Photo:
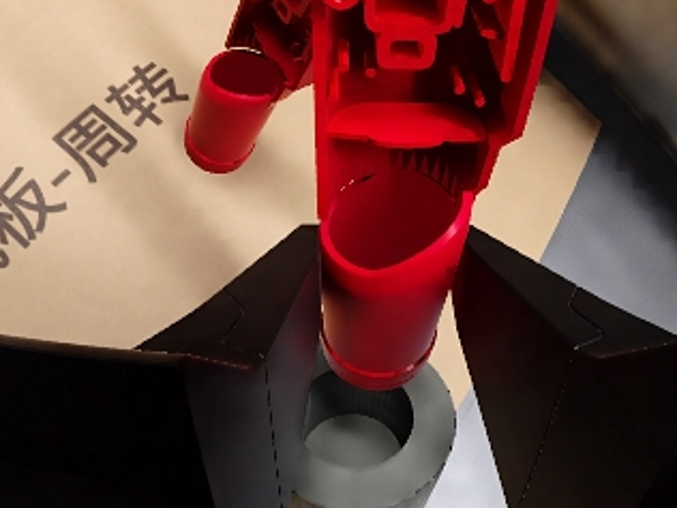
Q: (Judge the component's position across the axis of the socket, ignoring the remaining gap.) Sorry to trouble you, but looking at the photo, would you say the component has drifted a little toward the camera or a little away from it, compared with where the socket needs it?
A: away

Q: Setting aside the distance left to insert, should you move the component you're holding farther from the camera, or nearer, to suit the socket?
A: Nearer

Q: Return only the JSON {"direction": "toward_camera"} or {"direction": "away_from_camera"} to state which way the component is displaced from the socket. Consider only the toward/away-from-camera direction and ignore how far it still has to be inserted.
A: {"direction": "away_from_camera"}

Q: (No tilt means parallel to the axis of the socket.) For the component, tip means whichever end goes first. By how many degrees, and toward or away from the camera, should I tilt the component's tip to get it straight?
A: 7 degrees, toward the camera.

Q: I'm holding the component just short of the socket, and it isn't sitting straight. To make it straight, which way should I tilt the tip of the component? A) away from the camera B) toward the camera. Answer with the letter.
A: B

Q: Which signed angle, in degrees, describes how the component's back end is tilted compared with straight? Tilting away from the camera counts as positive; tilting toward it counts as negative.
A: -7°

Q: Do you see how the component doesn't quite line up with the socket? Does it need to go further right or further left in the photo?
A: It needs to go further left.
